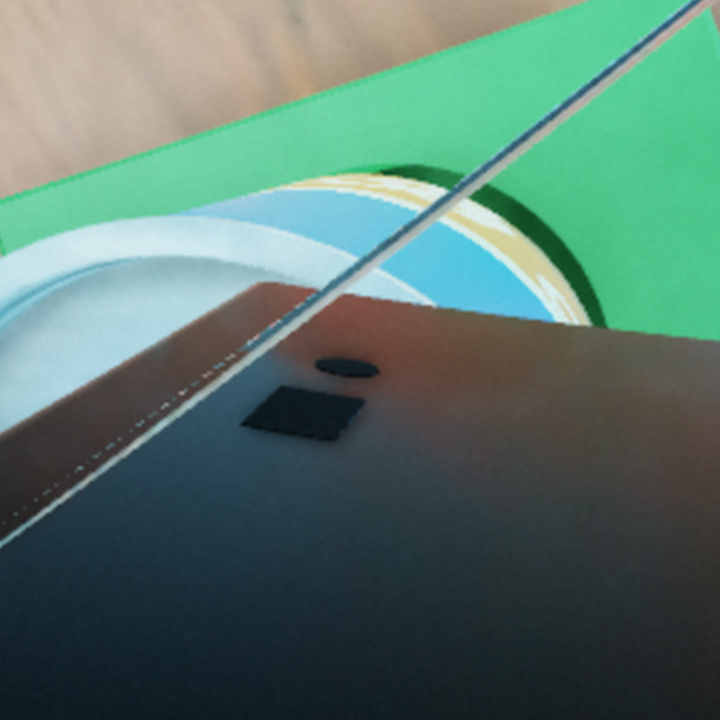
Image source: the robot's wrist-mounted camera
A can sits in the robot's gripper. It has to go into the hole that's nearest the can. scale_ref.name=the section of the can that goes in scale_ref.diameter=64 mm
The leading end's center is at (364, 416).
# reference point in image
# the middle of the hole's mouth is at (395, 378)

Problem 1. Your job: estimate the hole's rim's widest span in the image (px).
431 px
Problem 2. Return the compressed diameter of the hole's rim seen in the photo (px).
415 px
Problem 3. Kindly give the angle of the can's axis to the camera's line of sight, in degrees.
16°
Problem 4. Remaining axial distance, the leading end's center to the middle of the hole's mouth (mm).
Hard to tell from nearly end-on: roughly 12 to 35 mm. A look from the side would help.
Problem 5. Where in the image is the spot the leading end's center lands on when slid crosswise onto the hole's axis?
(364, 408)
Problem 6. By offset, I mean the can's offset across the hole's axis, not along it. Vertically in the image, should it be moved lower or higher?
Higher
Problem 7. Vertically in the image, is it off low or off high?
Low
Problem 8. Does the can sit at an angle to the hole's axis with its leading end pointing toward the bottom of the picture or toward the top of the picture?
up
